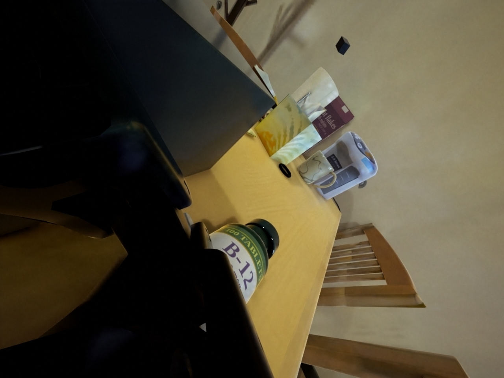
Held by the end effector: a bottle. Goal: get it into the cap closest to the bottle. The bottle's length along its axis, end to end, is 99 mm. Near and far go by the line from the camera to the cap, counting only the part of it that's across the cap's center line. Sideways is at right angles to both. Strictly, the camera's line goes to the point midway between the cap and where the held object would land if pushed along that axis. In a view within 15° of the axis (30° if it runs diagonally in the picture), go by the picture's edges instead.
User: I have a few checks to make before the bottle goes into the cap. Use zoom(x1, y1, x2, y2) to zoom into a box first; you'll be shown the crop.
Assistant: zoom(210, 200, 310, 300)
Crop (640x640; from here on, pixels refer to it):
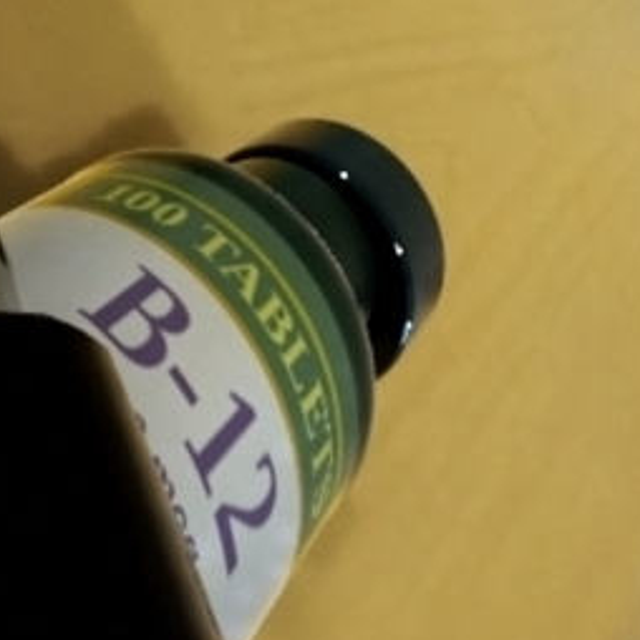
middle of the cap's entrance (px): (288, 273)
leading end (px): (280, 257)
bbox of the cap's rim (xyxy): [202, 173, 383, 373]
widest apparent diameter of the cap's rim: 216 px
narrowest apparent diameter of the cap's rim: 163 px
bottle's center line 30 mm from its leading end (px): (164, 364)
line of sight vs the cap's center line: 39°
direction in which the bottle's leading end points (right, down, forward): [0.48, -0.13, 0.87]
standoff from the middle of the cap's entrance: 0.0011 m
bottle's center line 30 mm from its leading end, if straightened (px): (161, 363)
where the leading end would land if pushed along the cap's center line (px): (283, 254)
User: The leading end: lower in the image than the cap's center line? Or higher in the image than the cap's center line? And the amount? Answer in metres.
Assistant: higher, 0.0025 m
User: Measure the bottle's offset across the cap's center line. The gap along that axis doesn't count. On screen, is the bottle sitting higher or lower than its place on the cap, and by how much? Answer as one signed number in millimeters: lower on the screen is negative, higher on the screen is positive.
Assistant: +2.5 mm
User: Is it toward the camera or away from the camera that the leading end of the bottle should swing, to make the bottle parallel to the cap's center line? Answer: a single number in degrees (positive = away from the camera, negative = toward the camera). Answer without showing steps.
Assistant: -1
